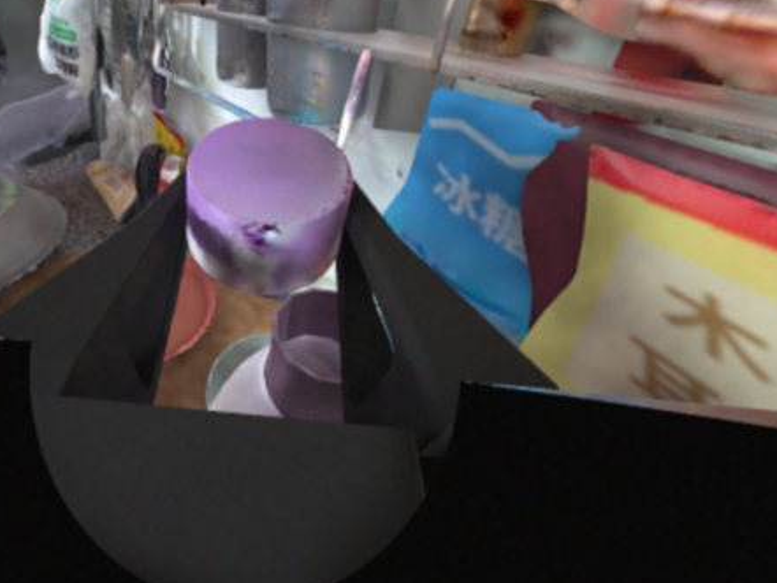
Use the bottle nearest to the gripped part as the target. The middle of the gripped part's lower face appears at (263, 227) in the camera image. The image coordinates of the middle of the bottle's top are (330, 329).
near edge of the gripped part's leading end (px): (245, 293)
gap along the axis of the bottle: 41 mm
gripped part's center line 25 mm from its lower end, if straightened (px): (271, 157)
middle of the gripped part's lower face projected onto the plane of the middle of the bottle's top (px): (254, 320)
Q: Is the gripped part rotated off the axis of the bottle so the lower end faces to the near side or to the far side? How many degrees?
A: far side, 15.1°
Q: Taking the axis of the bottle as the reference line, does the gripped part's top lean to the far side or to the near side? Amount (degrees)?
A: near side, 15.1°
